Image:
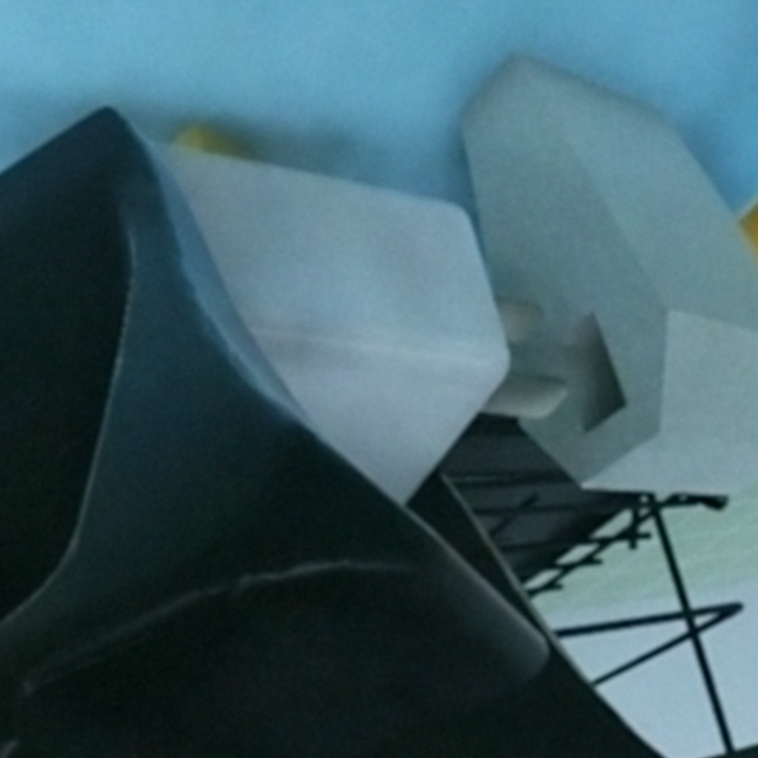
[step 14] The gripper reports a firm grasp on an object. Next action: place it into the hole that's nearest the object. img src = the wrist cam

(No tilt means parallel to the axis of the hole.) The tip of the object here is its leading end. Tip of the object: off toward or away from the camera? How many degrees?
Toward, 10°

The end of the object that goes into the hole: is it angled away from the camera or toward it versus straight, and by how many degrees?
Toward the camera, 10°

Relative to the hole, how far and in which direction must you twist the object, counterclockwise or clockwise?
Twist it 6° clockwise.

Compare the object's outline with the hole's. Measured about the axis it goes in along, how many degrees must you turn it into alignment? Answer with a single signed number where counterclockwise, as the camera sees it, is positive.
-6 degrees

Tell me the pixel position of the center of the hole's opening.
(589, 372)

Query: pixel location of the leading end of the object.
(546, 361)

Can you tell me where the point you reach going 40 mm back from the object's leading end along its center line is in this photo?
(258, 316)

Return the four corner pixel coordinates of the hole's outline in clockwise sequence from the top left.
(554, 341), (593, 309), (627, 404), (585, 435)

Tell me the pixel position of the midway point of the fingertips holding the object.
(217, 351)

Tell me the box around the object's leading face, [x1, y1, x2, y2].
[521, 304, 574, 419]

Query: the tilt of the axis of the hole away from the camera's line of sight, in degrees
45°

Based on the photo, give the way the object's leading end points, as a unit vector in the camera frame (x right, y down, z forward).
[0.89, 0.13, 0.43]

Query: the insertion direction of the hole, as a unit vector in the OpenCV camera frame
[0.81, 0.11, 0.58]

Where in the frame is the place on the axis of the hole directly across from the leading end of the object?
(549, 365)

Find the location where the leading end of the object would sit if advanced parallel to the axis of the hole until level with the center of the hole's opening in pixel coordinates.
(587, 367)

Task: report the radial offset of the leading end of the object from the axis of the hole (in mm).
1 mm
